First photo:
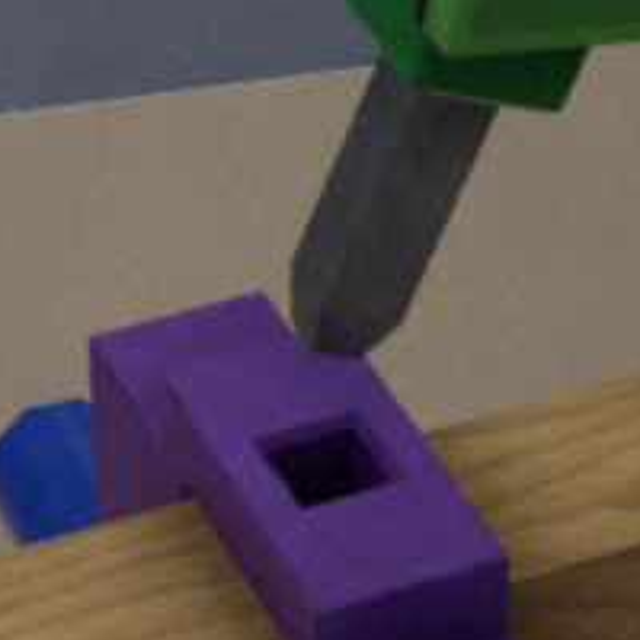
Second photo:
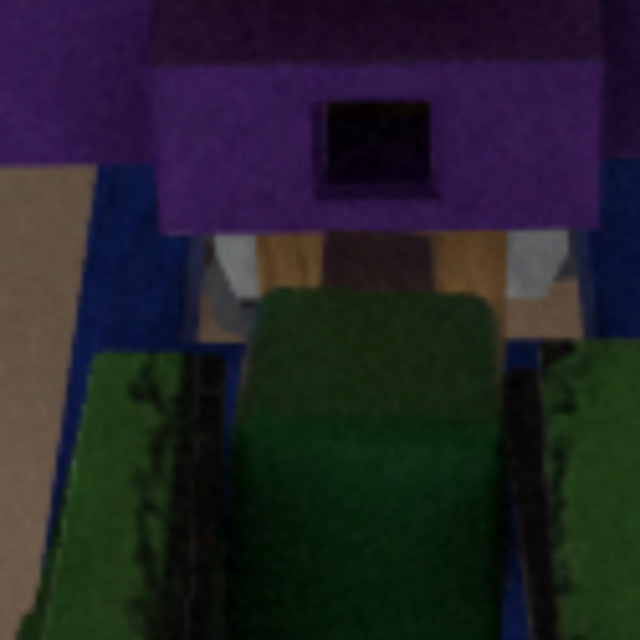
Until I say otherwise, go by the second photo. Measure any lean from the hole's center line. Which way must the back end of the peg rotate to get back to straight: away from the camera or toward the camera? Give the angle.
Away from the camera, 24°
